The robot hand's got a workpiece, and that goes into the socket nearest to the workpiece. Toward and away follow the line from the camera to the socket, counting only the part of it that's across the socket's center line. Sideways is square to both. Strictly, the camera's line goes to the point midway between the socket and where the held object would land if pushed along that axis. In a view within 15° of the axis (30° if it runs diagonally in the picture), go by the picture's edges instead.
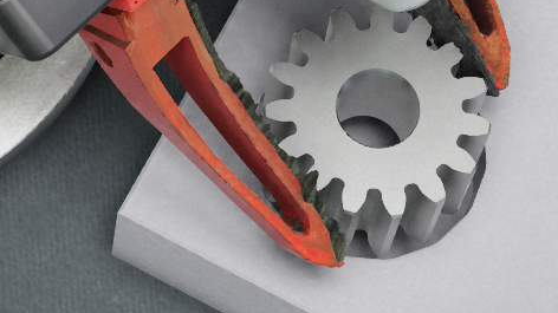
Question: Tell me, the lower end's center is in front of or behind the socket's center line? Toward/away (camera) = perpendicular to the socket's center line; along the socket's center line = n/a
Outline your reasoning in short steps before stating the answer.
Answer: Lower end at (364, 152), socket at (369, 145)
Gap along the axis ≈ 0.9 mm
Pushed straight in, it lands at (363, 154)
Its miss has a component of 10.1 px toward the viewer
Scale that way ≈ 4.83 px/mm
Offset = 10.1 / 4.83 = 2.1 mm
Final answer: In front

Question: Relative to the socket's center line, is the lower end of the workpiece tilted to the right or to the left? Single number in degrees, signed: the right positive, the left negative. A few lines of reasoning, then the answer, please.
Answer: Lower end at (364, 152)
20 mm back along its center line: (374, 117)
If it were straight, that would be at (378, 118)
The difference has a component of 3.1 px to the left
At about 5.37 px/mm, that's 3.1 / 5.37 = 0.6 mm
Its top leans asin(0.6 / 20) = 2° that way, so its lower end points to the right
Final answer: 2
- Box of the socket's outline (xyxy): [252, 36, 486, 259]
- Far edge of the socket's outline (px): (411, 44)
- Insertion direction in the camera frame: [-0.12, 0.35, 0.93]
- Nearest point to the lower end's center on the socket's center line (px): (370, 144)
